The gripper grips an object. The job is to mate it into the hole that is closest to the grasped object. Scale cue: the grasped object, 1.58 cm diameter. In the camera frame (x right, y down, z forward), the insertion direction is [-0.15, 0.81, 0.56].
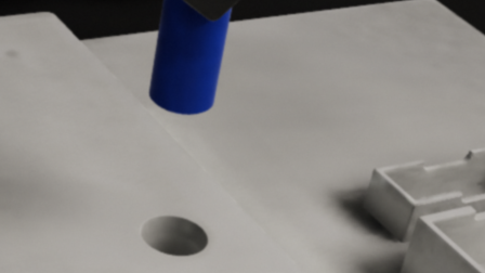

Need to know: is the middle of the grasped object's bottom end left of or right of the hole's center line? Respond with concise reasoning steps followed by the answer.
Lower end at (181, 98), hole at (174, 235)
Gap along the axis ≈ 37.4 mm
Pushed straight in, it lands at (156, 224)
Its miss has a component of 19.0 px left
Scale that way ≈ 3.93 px/mm
Offset = 19.0 / 3.93 = 4.8 mm
So: Left

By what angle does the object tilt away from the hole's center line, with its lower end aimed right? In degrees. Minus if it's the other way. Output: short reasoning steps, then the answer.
Lower end at (181, 98)
20 mm back along its center line: (194, 24)
If it were straight, that would be at (195, 24)
The difference has a component of 1.6 px left
At about 4.31 px/mm, that's 1.6 / 4.31 = 0.4 mm
Its top leans asin(0.4 / 20) = 1° that way, so its lower end points right
So: 1

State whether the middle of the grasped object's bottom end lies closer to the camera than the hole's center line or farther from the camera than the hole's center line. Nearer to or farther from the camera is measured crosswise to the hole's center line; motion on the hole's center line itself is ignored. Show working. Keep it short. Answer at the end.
Lower end at (181, 98), hole at (174, 235)
Gap along the axis ≈ 37.4 mm
Pushed straight in, it lands at (156, 224)
Its miss has a component of 6.8 px farther from the camera
Scale that way ≈ 2.22 px/mm
Offset = 6.8 / 2.22 = 3.1 mm
So: Farther
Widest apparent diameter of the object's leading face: 66 px
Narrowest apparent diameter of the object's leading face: 33 px
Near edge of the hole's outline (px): (170, 254)
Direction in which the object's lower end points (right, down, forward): [-0.13, 0.81, 0.58]
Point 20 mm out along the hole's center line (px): (187, 169)
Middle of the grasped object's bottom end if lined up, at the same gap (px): (199, 108)
